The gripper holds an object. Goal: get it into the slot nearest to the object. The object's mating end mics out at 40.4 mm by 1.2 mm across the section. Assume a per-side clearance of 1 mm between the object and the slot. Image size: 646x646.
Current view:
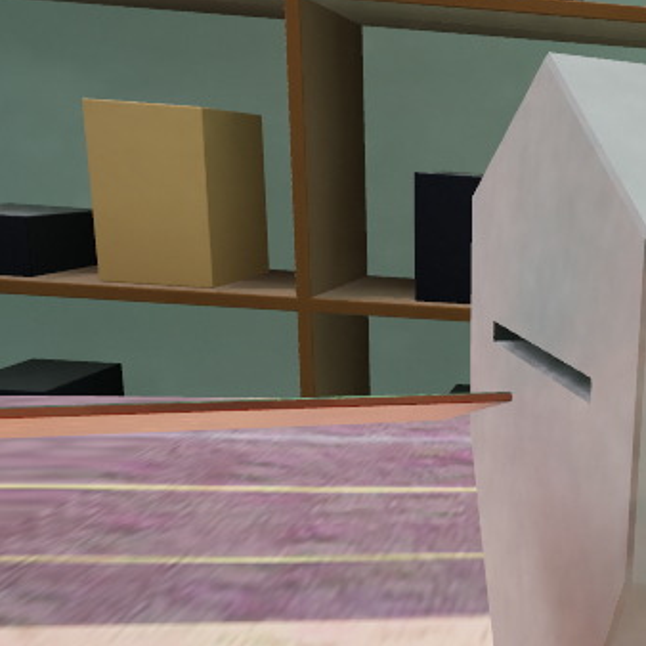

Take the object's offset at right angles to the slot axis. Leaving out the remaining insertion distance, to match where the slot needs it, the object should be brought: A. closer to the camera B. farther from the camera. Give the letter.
B
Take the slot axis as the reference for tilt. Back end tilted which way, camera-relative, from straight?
Away from the camera.
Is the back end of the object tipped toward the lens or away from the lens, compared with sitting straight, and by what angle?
Away from the lens, 1.5°
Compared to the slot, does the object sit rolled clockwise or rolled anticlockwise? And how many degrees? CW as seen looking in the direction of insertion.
anticlockwise, 17.9°
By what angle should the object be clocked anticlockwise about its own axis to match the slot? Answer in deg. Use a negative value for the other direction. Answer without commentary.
-17.9
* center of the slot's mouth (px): [536, 357]
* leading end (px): [473, 407]
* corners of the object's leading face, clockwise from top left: [442, 412], [512, 391], [513, 401], [442, 420]
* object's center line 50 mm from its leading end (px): [41, 423]
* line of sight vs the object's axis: 76.5°
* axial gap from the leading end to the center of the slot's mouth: 10.0 mm
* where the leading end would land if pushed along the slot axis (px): [543, 404]
